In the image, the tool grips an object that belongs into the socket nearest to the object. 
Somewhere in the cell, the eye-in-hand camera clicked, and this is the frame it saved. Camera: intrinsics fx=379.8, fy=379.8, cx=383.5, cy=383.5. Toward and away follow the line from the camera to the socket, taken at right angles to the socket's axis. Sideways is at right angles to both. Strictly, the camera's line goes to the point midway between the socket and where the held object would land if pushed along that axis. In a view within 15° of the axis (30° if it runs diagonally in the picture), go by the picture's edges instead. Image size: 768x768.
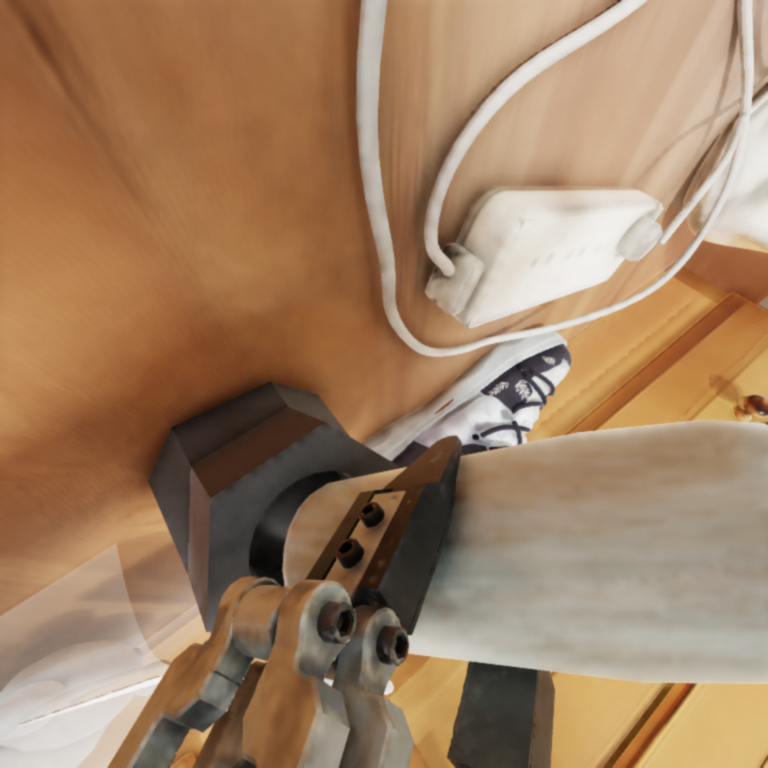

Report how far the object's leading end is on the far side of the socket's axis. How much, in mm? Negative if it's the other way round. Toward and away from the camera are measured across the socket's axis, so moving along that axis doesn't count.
+1
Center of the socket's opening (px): [319, 538]
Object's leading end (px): [338, 556]
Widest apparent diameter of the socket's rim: 151 px
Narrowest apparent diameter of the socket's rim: 111 px
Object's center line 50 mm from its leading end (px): [455, 550]
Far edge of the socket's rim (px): [355, 574]
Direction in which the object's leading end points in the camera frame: [-0.79, 0.28, 0.54]
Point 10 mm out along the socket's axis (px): [330, 550]
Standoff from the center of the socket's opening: 15 mm
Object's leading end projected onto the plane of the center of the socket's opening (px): [321, 539]
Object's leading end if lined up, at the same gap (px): [336, 555]
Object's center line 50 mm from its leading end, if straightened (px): [427, 643]
